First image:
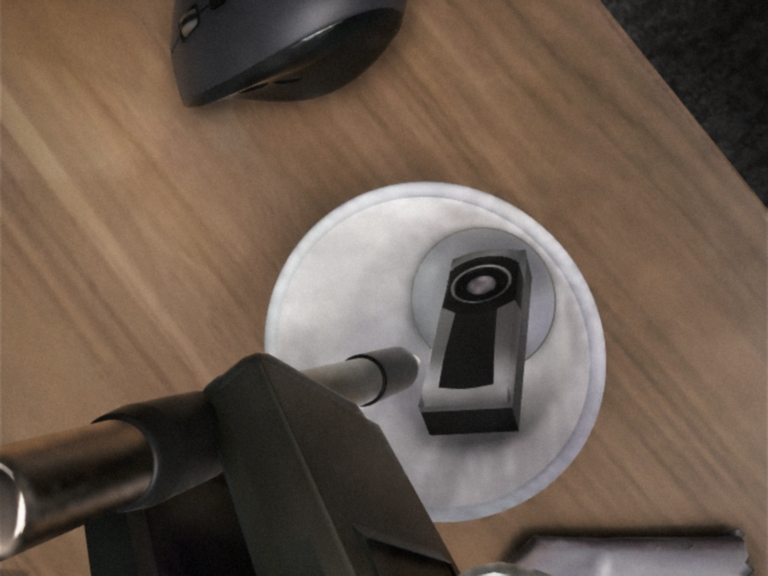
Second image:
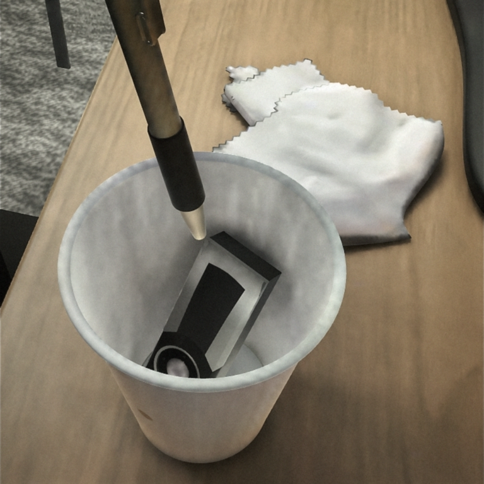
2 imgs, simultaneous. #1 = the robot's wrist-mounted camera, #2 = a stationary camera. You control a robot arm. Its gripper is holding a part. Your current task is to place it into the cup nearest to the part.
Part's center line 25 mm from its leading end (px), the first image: (390, 371)
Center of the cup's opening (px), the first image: (422, 357)
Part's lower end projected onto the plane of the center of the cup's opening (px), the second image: (199, 256)
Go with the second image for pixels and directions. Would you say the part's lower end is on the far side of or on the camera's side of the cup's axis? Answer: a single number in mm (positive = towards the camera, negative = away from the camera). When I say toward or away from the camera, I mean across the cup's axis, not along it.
0.6
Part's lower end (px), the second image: (199, 234)
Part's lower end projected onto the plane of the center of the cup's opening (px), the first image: (423, 353)
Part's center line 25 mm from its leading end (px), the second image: (183, 184)
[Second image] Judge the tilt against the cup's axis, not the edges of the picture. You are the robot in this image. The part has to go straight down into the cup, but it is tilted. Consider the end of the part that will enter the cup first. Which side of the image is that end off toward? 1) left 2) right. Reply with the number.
2
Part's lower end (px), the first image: (412, 363)
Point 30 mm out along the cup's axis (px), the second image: (204, 192)
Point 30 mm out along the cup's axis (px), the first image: (389, 388)
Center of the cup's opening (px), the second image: (203, 254)
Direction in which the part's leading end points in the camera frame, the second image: [0.12, 0.52, 0.84]
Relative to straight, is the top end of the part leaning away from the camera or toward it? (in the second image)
It leans 4 degrees toward the camera.
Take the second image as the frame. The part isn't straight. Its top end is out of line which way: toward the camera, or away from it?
toward
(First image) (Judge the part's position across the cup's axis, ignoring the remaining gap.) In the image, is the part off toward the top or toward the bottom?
Top
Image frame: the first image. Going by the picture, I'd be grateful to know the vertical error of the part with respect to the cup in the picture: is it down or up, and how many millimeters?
Up, 1.3 mm
